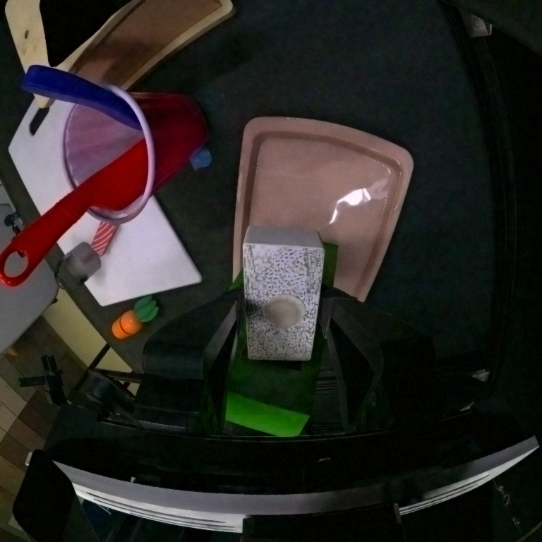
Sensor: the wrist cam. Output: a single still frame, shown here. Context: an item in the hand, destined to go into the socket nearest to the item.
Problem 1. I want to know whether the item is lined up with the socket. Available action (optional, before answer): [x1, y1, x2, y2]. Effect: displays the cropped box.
[200, 200, 450, 450]
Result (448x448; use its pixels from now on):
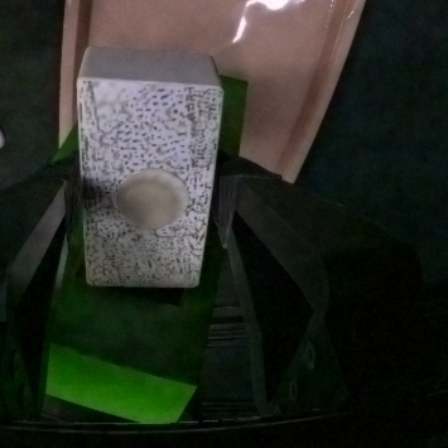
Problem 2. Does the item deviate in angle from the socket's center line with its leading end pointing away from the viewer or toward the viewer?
Toward
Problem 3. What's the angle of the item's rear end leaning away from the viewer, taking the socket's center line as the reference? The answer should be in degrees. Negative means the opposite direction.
7
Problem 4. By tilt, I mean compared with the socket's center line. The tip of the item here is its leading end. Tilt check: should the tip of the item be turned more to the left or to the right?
left
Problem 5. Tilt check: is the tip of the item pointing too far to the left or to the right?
right
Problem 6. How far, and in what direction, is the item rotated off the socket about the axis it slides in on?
13 degrees counterclockwise
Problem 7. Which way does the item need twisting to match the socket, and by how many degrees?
Clockwise, 13°
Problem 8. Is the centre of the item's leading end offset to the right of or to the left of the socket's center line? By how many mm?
2 mm right
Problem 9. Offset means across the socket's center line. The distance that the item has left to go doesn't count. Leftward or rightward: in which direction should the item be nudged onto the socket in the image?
Leftward
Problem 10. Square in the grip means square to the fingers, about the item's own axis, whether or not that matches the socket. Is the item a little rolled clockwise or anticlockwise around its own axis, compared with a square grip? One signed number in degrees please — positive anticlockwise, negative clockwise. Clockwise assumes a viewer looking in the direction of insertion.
-2
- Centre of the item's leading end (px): (142,264)
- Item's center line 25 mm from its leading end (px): (145,207)
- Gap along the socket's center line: 3 mm
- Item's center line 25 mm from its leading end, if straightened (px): (153,215)
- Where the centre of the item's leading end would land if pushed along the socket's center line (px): (141,269)
